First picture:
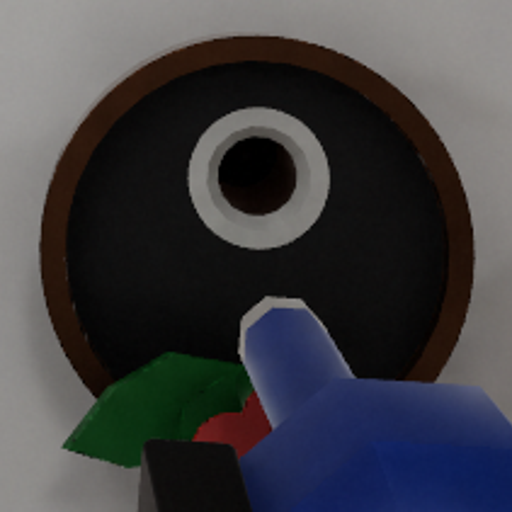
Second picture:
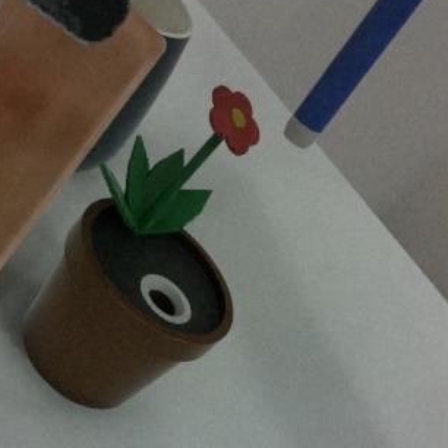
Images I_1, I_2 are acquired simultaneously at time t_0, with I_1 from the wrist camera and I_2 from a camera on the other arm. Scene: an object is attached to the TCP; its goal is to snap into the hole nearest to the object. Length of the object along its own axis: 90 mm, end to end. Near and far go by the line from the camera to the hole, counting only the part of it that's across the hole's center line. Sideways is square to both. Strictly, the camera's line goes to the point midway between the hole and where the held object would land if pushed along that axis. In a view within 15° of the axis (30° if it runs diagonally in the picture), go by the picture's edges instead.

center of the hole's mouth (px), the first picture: (258, 178)
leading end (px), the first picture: (277, 331)
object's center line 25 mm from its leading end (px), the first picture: (313, 400)
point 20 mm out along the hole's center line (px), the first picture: (270, 196)
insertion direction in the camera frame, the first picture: [0.04, 0.04, 1.00]
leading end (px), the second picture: (294, 140)
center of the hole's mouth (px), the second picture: (166, 298)
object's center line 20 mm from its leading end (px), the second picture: (333, 87)
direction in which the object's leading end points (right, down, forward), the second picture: [-0.49, 0.67, 0.55]
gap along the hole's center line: 70.3 mm
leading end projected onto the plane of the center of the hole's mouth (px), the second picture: (162, 278)
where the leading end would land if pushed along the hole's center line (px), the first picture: (234, 238)

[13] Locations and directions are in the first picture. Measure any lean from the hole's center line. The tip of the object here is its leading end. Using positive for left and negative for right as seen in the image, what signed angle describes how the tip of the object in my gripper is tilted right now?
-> 4°

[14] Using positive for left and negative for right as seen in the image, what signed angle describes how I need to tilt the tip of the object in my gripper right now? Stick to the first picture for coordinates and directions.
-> -4°

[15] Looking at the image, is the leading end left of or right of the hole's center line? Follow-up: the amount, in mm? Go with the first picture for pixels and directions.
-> 3.9 mm left

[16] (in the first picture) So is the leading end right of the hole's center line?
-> no

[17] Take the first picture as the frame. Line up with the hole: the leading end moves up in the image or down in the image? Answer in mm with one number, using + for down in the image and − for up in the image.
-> -9.4

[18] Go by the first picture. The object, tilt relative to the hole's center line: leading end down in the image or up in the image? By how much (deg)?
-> 6 deg up

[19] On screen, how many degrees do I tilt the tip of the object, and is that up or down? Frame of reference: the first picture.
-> 6°, down
